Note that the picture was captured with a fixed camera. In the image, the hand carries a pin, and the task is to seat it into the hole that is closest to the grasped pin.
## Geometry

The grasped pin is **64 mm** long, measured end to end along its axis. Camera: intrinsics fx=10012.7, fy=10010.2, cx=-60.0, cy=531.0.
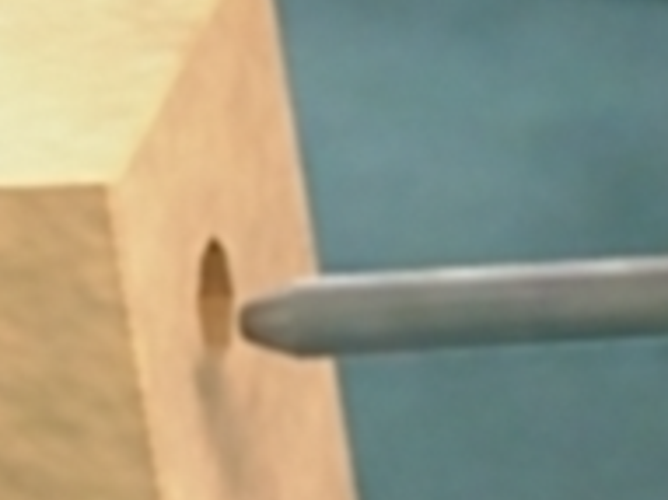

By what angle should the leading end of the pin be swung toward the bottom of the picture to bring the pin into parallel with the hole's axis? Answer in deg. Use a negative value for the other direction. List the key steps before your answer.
Leading end at (240, 323)
20 mm back along its center line: (536, 306)
If it were straight, that would be at (532, 314)
The difference has a component of 7.8 px toward the top of the picture
At about 15.24 px/mm, that's 7.8 / 15.24 = 0.5 mm
Its tail end leans asin(0.5 / 20) = 1° that way, so its leading end points toward the bottom of the picture
=> -1
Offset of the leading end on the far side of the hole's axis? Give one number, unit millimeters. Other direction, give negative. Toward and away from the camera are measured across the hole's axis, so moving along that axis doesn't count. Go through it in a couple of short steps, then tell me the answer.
Leading end at (240, 323), hole at (215, 301)
Gap along the axis ≈ 4.1 mm
Pushed straight in, it lands at (180, 325)
Its miss has a component of 36.0 px nearer to the camera
Scale that way ≈ 4.29 px/mm
Offset = 36.0 / 4.29 = 8.4 mm
=> -8.4
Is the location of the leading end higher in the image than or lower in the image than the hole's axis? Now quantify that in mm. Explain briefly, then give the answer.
Leading end at (240, 323), hole at (215, 301)
Gap along the axis ≈ 4.1 mm
Pushed straight in, it lands at (180, 325)
Its miss has a component of 22.3 px toward the bottom of the picture
Scale that way ≈ 14.99 px/mm
Offset = 22.3 / 14.99 = 1.5 mm
=> Lower, 1.5 mm
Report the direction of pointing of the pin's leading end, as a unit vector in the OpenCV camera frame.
[-0.96, 0.05, 0.26]
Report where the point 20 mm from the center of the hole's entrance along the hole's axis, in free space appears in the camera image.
(504, 292)
